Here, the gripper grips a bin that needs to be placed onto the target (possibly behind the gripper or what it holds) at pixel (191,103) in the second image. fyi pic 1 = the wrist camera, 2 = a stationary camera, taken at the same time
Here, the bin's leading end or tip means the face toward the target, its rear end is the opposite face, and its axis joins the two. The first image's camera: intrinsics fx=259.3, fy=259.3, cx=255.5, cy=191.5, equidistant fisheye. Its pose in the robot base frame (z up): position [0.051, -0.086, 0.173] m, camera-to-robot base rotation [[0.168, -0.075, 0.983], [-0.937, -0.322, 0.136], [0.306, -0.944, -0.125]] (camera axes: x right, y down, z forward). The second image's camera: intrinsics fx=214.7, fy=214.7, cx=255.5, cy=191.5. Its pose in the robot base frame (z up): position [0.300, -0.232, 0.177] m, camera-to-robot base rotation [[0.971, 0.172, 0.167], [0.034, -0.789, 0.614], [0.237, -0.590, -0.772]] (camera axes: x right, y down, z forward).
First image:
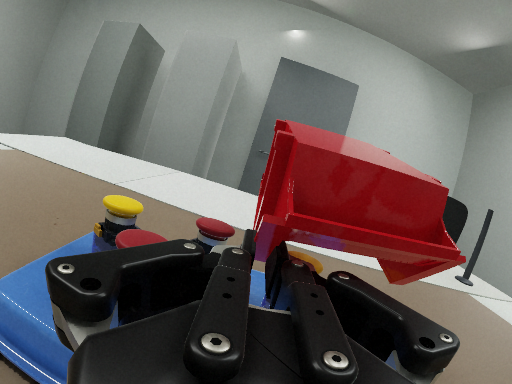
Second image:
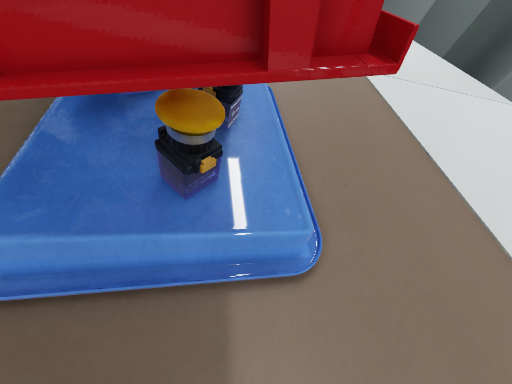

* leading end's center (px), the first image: (318, 225)
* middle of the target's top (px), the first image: (304, 258)
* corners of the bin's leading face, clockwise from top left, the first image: (260, 183), (353, 206), (402, 286), (247, 259)
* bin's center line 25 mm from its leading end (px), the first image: (327, 199)
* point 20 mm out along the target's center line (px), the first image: (312, 238)
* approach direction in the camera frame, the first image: [-0.31, 0.94, 0.12]
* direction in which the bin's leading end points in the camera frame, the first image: [-0.22, 0.91, 0.35]
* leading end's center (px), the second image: (184, 35)
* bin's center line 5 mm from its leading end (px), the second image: (181, 21)
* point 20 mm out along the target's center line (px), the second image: (191, 67)
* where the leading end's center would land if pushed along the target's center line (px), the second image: (185, 102)
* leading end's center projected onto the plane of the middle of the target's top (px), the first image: (304, 259)
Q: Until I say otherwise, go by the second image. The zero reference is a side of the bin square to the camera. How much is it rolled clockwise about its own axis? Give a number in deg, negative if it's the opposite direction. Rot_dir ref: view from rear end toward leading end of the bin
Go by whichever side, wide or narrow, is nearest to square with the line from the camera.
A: 7.5
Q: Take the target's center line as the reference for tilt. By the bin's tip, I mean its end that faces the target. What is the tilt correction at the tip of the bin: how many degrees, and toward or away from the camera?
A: 5.3° away from the camera
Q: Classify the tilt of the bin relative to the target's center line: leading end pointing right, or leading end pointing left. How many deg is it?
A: 13.2° right
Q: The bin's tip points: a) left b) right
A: b
